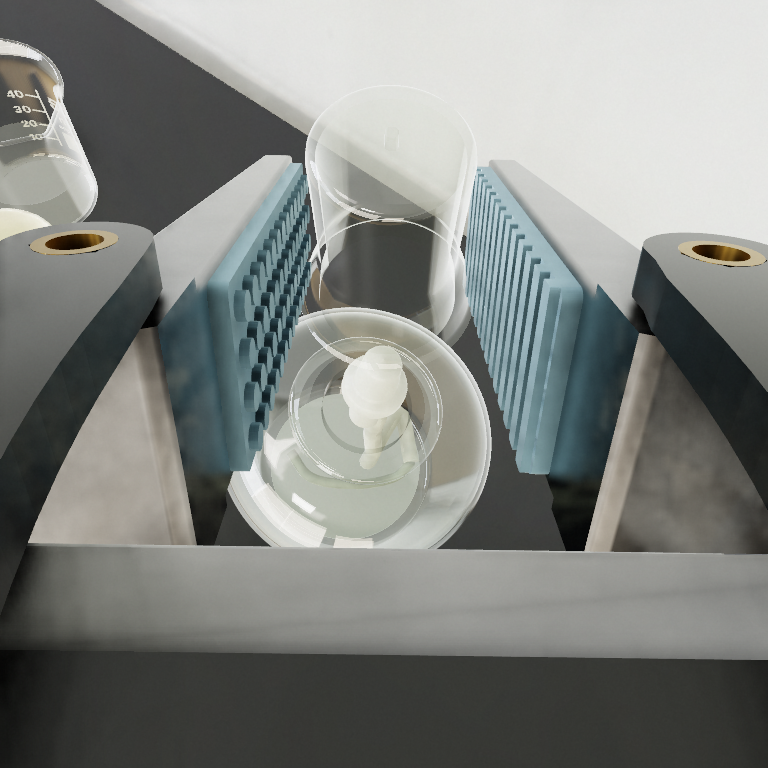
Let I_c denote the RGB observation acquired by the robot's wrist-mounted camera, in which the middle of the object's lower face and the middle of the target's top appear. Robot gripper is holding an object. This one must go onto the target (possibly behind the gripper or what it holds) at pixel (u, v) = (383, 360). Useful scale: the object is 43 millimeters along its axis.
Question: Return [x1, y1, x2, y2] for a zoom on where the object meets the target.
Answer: [300, 180, 540, 420]
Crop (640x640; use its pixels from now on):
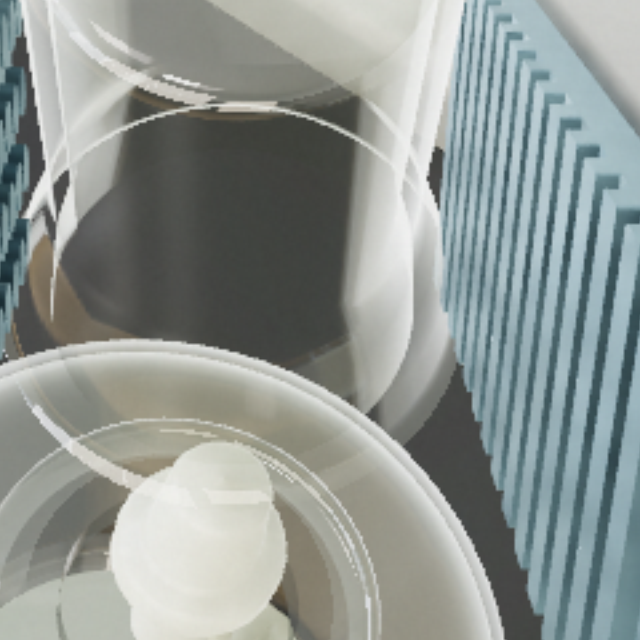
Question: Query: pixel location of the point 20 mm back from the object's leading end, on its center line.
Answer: (237, 140)
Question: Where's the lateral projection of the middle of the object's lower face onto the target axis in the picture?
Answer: (287, 304)
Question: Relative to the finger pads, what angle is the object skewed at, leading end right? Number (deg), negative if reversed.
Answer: 0
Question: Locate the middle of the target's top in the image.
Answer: (223, 481)
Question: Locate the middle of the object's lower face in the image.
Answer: (232, 300)
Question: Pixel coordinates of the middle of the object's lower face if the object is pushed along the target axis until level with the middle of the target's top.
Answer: (179, 478)
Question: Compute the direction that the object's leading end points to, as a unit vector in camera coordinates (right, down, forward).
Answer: [-0.01, 0.37, 0.93]
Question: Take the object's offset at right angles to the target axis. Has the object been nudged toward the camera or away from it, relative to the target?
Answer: Toward it
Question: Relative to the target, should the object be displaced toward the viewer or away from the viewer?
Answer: Away from the viewer
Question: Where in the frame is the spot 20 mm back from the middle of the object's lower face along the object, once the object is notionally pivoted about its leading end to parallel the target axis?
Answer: (279, 142)
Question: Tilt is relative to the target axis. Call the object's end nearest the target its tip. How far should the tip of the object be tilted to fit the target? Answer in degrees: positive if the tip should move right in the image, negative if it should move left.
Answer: -7°
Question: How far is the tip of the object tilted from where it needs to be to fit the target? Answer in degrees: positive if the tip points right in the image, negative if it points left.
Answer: +7°
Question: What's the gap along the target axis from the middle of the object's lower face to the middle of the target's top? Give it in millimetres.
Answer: 33.1 mm
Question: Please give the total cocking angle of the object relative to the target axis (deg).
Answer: 8
